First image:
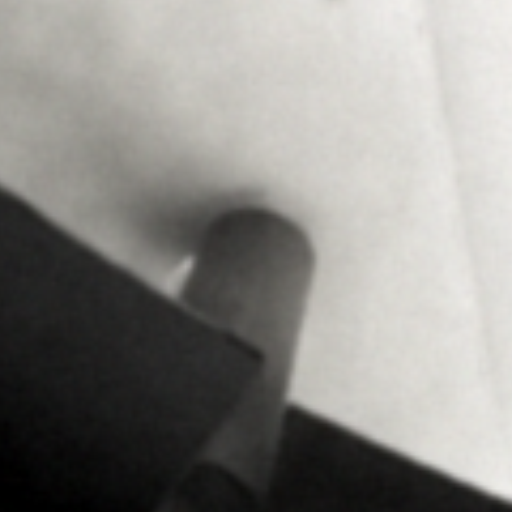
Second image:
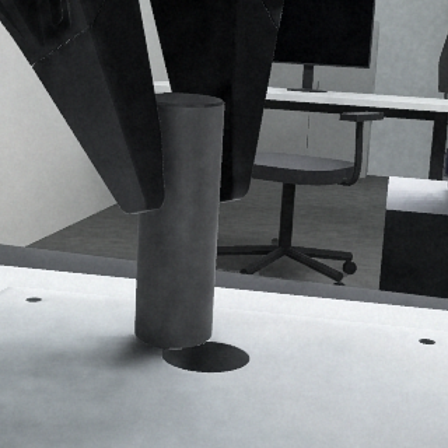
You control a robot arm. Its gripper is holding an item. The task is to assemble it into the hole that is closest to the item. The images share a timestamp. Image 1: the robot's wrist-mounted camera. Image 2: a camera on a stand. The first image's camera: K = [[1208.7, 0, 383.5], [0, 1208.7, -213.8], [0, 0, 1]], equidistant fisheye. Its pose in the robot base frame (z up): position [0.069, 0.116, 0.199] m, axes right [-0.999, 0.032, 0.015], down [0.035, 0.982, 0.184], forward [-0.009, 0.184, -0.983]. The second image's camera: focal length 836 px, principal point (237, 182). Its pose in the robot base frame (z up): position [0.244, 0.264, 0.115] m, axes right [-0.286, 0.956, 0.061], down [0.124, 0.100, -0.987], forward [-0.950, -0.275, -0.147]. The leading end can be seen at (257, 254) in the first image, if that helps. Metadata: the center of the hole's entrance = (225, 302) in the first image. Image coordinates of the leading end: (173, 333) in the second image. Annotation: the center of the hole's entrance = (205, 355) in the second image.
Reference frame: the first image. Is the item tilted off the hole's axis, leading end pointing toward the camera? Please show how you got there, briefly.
Leading end at (257, 254)
30 mm back along its center line: (216, 394)
If it were straight, that would be at (238, 391)
The difference has a component of 7.8 px away from the camera
At about 6.41 px/mm, that's 7.8 / 6.41 = 1.2 mm
Its back end leans asin(1.2 / 30) = 2° that way, so its leading end points toward the camera
Final answer: Yes
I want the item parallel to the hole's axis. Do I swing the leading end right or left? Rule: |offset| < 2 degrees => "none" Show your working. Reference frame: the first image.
Leading end at (257, 254)
30 mm back along its center line: (216, 394)
If it were straight, that would be at (238, 391)
The difference has a component of 20.8 px left
At about 8.73 px/mm, that's 20.8 / 8.73 = 2.4 mm
Its back end leans asin(2.4 / 30) = 5° that way, so its leading end points right
Final answer: Left
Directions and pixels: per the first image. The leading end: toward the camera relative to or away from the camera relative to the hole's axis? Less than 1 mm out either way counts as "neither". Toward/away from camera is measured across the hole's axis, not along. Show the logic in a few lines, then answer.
The first image: leading end at (257, 254), hole at (225, 302)
The second image: leading end at (173, 333), hole at (205, 355)
Let g be the gap along the axis, d the offset away from the first image's camera, and s the offset to the right in the first image
s ≈ 3.3 mm
In the first image it looks -7.3 mm out along the axis: 0.58 g + 0.81 d - 0.01 s = -7.3
In the second image it looks 4.0 mm out along the axis: 0.94 g - 0.17 d + 0.3 s = 4.0
Solving: g = 1.4 mm, d = -10.0 mm
Final answer: Toward
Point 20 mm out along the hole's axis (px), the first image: (210, 389)
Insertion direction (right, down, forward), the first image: [-0.02, -0.18, 0.98]
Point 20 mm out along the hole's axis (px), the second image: (211, 257)
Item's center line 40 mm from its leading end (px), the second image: (181, 144)
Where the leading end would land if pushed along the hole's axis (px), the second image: (173, 340)
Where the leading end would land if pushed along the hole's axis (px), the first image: (258, 249)
